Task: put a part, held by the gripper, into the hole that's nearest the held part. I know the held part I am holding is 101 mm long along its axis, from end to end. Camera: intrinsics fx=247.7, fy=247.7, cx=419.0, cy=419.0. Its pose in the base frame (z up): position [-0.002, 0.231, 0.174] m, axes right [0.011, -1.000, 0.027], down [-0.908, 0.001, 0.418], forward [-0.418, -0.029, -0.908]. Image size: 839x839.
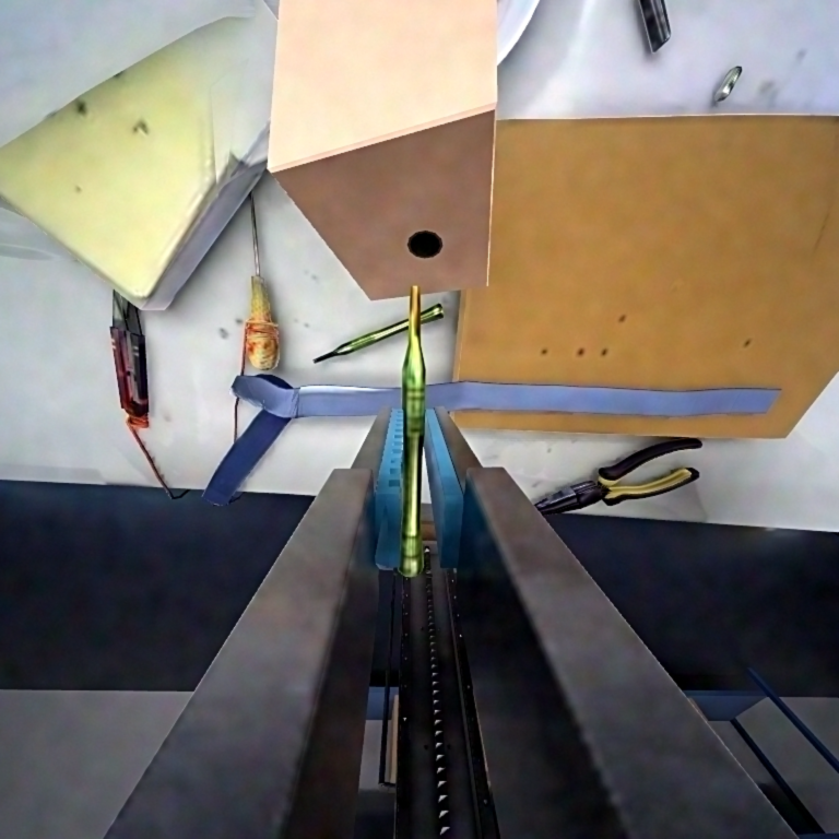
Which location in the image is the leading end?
(415, 287)
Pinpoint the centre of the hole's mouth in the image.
(425, 245)
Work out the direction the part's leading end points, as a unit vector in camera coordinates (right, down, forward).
[0.02, -0.98, -0.20]
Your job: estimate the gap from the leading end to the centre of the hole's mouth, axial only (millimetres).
14
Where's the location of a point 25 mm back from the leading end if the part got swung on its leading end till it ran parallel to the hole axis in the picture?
(413, 366)
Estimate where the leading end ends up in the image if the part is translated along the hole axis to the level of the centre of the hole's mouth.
(416, 244)
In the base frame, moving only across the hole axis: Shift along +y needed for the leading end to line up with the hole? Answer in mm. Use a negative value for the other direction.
-3
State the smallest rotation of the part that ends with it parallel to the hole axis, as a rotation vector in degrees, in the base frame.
[0, 16, 0]
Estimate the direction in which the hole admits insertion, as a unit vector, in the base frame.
[0.87, -0.02, -0.49]
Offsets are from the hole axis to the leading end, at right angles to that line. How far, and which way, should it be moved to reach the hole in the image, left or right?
3 mm right
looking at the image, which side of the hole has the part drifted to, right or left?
left
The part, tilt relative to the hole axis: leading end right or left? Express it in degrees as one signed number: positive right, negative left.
0
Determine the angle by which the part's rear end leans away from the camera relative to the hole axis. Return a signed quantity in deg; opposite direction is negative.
16
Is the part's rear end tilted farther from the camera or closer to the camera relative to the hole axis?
farther
